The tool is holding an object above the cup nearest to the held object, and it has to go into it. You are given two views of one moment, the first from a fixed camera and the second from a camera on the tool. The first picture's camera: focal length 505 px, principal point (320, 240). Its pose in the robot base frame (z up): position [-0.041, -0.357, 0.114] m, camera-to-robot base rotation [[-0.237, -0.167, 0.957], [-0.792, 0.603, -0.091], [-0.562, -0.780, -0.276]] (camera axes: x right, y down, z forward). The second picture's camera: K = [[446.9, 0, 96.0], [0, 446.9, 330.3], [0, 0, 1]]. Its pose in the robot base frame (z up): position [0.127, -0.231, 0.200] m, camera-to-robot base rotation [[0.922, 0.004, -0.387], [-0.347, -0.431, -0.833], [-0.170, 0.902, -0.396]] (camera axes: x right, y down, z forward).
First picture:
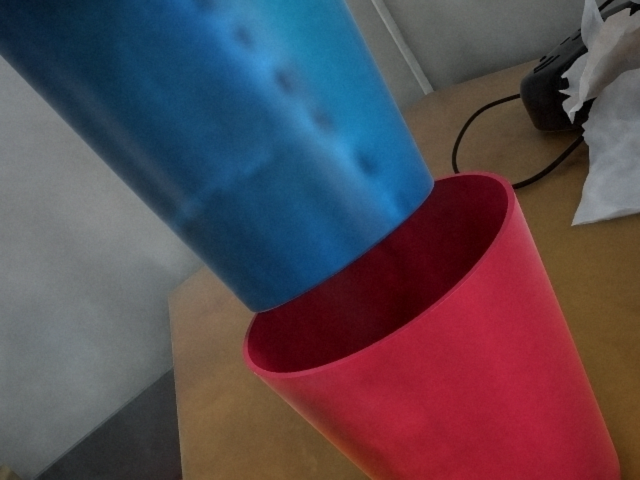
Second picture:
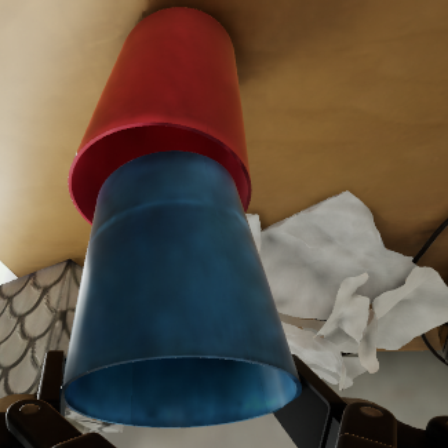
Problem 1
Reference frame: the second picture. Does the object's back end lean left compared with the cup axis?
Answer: No

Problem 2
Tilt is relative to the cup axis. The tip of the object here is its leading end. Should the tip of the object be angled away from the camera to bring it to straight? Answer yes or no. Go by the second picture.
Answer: no

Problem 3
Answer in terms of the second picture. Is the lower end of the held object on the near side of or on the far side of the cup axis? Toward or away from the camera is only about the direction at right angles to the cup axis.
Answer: Near side

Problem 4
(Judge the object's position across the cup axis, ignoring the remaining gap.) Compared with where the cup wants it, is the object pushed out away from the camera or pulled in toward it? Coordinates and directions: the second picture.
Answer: Pulled in

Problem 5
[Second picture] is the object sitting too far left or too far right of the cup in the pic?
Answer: too far right

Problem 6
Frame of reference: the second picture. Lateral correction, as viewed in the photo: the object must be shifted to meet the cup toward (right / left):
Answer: Left
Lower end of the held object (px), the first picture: (340, 244)
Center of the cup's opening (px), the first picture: (366, 261)
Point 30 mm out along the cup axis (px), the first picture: (297, 163)
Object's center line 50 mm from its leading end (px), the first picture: (223, 80)
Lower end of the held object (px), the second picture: (165, 204)
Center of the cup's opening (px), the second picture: (156, 197)
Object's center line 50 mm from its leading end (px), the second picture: (171, 311)
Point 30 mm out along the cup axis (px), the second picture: (147, 256)
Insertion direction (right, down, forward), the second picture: [0.17, -0.90, 0.40]
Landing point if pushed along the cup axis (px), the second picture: (166, 192)
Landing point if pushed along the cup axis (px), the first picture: (353, 263)

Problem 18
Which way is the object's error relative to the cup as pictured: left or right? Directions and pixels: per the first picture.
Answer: Left

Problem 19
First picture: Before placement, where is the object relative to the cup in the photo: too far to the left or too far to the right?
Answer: It's too far to the left.
